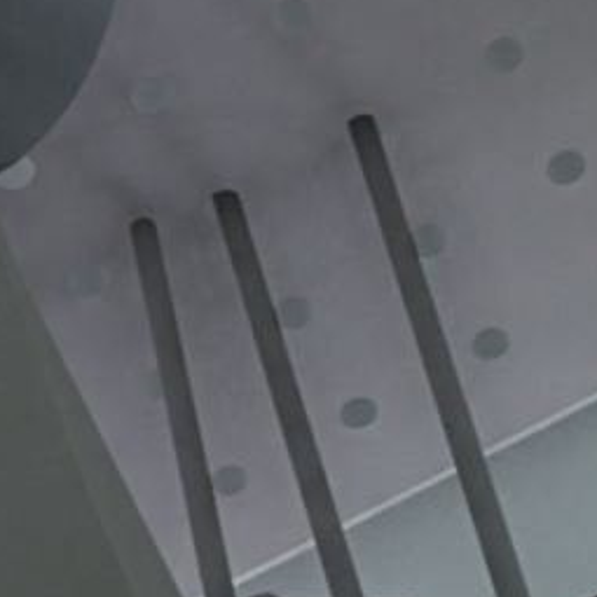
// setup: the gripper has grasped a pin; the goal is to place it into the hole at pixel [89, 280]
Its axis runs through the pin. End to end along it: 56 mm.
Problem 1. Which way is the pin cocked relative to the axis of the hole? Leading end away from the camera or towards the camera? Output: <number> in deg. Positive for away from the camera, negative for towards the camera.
0
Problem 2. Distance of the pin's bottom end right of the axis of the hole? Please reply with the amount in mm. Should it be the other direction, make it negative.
4.0
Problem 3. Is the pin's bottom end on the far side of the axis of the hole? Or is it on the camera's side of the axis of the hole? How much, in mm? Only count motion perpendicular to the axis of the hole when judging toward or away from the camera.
Camera's side, 3.9 mm
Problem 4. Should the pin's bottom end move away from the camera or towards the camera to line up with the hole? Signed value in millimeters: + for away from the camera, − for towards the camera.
3.9
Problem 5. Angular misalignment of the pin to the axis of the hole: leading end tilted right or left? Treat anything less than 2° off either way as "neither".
neither
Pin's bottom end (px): [142, 223]
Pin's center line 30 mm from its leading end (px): [204, 524]
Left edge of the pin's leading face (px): [128, 226]
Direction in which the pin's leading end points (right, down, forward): [-0.13, -0.64, 0.76]
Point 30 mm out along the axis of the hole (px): [149, 583]
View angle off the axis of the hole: 36°
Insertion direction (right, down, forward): [-0.14, -0.64, 0.75]
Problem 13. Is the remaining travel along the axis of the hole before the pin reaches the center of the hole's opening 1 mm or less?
Yes
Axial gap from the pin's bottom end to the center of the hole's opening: 0.6 mm
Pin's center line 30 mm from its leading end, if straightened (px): [210, 524]
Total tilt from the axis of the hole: 1°
